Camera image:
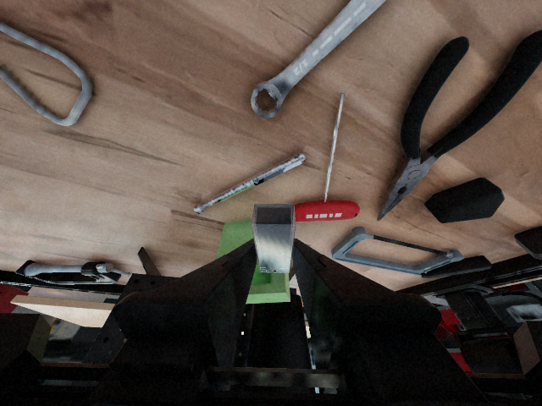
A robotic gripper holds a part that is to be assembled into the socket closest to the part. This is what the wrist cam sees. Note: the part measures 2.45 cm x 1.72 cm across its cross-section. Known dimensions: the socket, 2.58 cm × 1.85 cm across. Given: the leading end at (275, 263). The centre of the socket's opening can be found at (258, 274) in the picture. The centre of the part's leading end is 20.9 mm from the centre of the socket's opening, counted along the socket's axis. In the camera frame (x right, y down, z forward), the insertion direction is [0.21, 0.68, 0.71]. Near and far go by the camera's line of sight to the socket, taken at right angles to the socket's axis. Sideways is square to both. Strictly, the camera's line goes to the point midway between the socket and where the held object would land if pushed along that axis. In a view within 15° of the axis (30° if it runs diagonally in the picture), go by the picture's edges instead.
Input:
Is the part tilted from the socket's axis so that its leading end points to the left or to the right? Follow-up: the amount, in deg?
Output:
10° left
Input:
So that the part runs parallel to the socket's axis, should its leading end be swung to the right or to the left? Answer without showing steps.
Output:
Right
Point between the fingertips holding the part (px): (274, 240)
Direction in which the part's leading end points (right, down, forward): [0.03, 0.71, 0.71]
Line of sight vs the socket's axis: 26°
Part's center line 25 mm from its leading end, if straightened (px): (268, 249)
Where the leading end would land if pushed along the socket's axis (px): (279, 272)
